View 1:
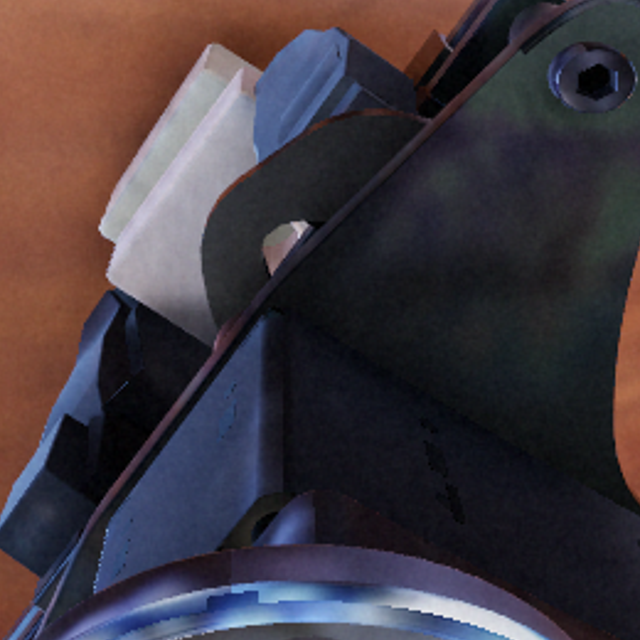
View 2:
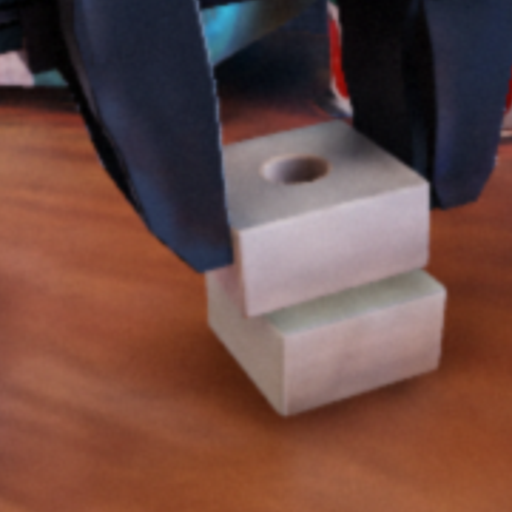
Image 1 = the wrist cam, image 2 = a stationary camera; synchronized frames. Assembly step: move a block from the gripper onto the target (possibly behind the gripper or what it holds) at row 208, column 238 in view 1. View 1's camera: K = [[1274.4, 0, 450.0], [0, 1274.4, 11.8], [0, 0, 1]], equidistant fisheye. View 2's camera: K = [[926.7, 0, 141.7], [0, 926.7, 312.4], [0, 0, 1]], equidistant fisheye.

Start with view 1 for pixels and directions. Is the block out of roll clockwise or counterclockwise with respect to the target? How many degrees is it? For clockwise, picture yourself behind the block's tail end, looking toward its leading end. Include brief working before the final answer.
Across its leading end, its midline runs from (178, 153) to (352, 270)
Matched to the target, that would run from (175, 156) to (355, 267)
So it's rolled about 3° clockwise
=> clockwise, 3°
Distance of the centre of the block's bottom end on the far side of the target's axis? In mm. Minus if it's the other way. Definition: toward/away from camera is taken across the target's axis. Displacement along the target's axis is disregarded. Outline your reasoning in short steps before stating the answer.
View 1: leading end at (266, 213), target at (238, 208)
View 2: leading end at (300, 249), target at (321, 266)
Let g be the gap along the axis, d the offset away from view 1's camera, and s the offset to the right in view 1
s ≈ 3.8 mm
In view 1 it looks 0.2 mm out along the axis: 0.37 g + 0.93 d - 0.03 s = 0.2
In view 2 it looks 2.7 mm out along the axis: 0.87 g + 0.4 d + 0.28 s = 2.7
Solving: g = 2.1 mm, d = -0.5 mm
=> -0.5
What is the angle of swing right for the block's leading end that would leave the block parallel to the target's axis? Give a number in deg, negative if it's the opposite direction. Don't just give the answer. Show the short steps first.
Leading end at (266, 213)
10 mm back along its center line: (265, 238)
If it were straight, that would be at (263, 241)
The difference has a component of 1.4 px right
At about 7.66 px/mm, that's 1.4 / 7.66 = 0.2 mm
Its tail end leans asin(0.2 / 10) = 1° that way, so its leading end points left
=> 1
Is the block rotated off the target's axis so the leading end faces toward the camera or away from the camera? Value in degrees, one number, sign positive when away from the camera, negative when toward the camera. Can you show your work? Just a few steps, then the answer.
Leading end at (266, 213)
10 mm back along its center line: (265, 238)
If it were straight, that would be at (263, 241)
The difference has a component of 3.7 px toward the camera
At about 7.01 px/mm, that's 3.7 / 7.01 = 0.5 mm
Its tail end leans asin(0.5 / 10) = 3° that way, so its leading end points away from the camera
=> 3
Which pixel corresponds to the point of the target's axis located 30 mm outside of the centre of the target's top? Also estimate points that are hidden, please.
(226, 302)
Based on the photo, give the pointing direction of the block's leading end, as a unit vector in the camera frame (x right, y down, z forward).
[-0.13, -0.18, 0.98]
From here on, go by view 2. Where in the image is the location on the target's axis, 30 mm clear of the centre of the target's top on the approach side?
(321, 88)
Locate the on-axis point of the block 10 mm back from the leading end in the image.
(296, 194)
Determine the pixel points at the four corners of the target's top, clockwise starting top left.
(200, 248), (353, 212), (450, 288), (280, 336)
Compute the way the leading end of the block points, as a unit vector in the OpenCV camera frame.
[0.14, 0.83, 0.54]
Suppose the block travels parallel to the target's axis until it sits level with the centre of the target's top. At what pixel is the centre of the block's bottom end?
(300, 261)
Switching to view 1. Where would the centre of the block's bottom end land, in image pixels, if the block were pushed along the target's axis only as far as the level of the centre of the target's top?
(266, 207)
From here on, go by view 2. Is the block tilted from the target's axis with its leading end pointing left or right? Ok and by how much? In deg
right, 3°
